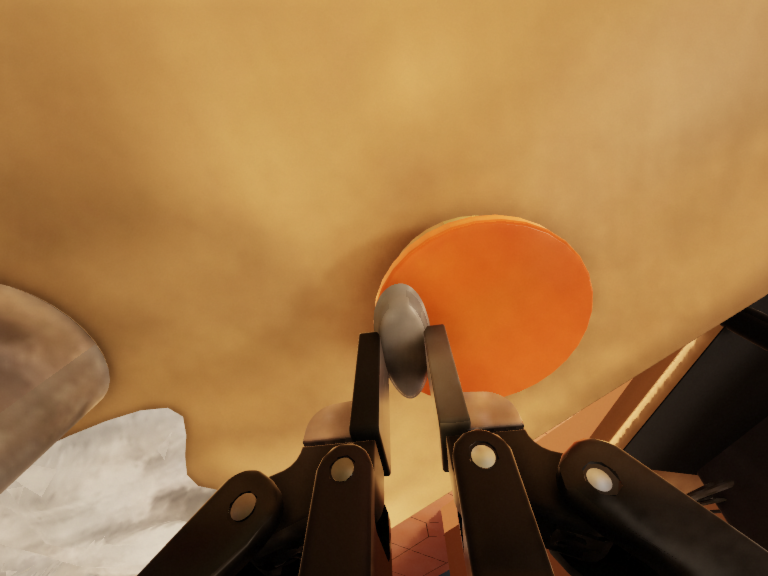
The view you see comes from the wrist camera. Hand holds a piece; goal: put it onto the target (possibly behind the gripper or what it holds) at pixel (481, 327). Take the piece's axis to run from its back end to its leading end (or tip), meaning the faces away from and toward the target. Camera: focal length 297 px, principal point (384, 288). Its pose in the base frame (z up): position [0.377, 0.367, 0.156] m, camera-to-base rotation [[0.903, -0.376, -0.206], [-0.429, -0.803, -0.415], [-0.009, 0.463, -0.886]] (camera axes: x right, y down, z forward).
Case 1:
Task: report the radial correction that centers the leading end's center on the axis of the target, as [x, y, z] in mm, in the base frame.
[26.8, -8.4, 0.0]
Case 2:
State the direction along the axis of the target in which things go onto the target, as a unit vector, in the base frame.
[0.00, 0.00, -1.00]
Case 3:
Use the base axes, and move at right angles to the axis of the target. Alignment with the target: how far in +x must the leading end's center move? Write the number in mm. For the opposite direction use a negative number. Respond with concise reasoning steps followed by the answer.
Move right ≈ 27.7 mm, along [0.99, -0.13, 0.00]
Move away from the camera ≈ 4.7 mm, along [-0.13, -0.99, 0.00]
x: 27.7 × 0.99 + 4.7 × -0.13 = 26.8 mm
Final answer: 26.8
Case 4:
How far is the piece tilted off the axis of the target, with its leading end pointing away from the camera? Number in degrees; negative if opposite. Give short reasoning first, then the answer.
Leading end at (405, 347)
10 mm back along its center line: (406, 367)
If it were straight, that would be at (406, 367)
The difference has a component of 0.1 px away from the camera
At about 2.44 px/mm, that's 0.1 / 2.44 = 0.0 mm
Its back end leans asin(0.0 / 10) = 0° that way
Final answer: 0
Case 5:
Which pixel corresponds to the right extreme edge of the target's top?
(595, 299)
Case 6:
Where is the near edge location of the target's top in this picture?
(460, 226)
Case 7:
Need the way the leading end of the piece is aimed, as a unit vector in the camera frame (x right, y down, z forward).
[0.01, -0.47, 0.88]
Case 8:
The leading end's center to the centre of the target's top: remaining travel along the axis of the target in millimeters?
6.9 mm
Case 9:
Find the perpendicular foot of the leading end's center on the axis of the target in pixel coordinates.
(486, 338)
